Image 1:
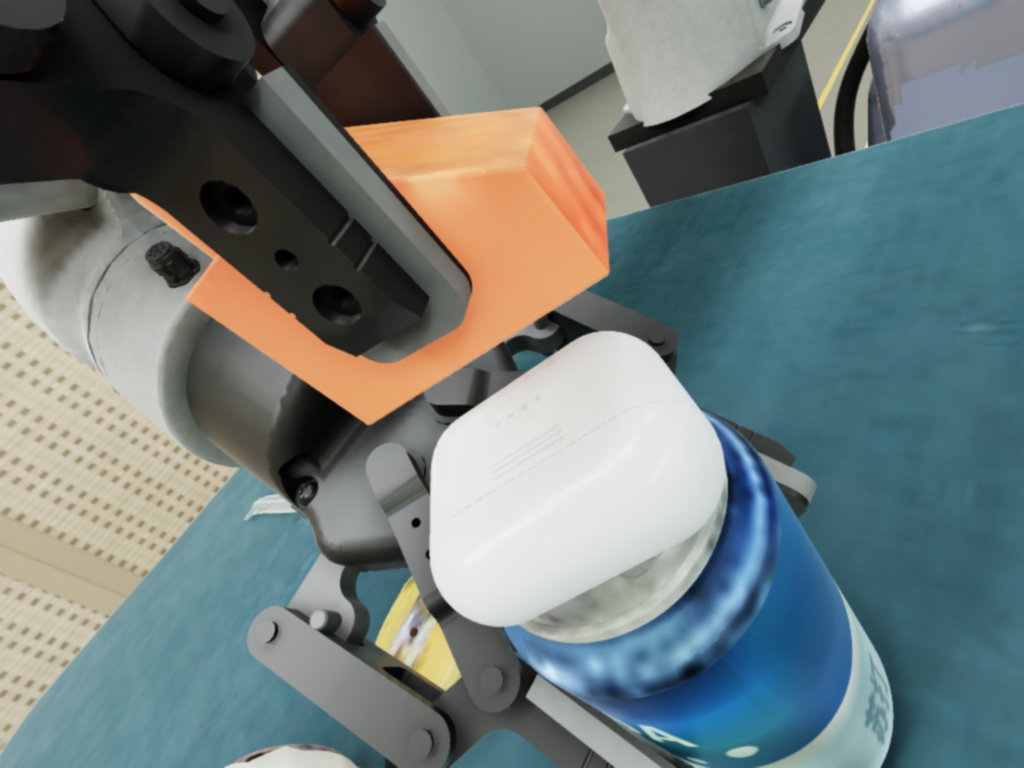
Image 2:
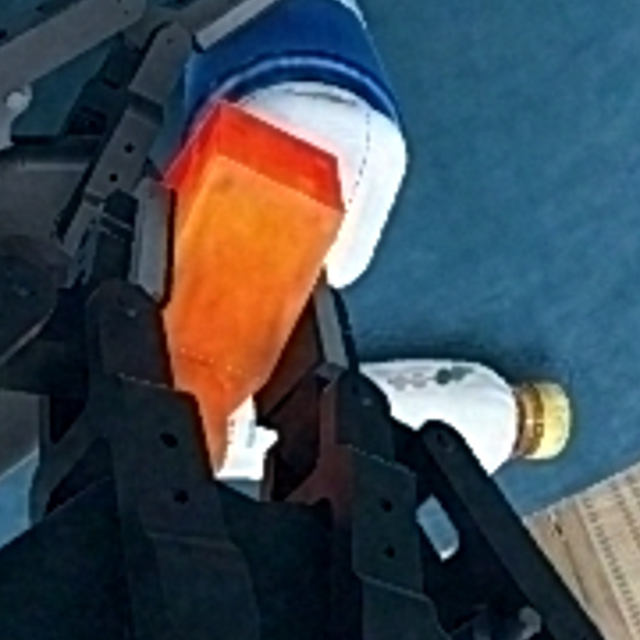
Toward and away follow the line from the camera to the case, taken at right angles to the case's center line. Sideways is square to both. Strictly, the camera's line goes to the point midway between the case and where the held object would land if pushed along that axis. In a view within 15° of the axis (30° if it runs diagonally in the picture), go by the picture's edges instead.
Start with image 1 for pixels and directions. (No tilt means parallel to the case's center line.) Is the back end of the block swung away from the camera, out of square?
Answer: Yes

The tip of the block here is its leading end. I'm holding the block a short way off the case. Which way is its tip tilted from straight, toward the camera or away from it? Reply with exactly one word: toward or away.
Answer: toward

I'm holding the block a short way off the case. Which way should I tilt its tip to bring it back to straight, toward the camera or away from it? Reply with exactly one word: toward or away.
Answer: away

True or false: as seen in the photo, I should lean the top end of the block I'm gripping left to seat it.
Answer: False

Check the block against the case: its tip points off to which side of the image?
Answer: Right

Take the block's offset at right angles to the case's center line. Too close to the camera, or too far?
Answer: Too far.

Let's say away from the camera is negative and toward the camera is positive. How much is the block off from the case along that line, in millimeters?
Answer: -24.0 mm

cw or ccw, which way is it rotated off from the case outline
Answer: cw

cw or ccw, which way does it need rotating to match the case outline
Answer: ccw

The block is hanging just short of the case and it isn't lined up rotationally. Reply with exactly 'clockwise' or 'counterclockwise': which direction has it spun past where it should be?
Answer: clockwise
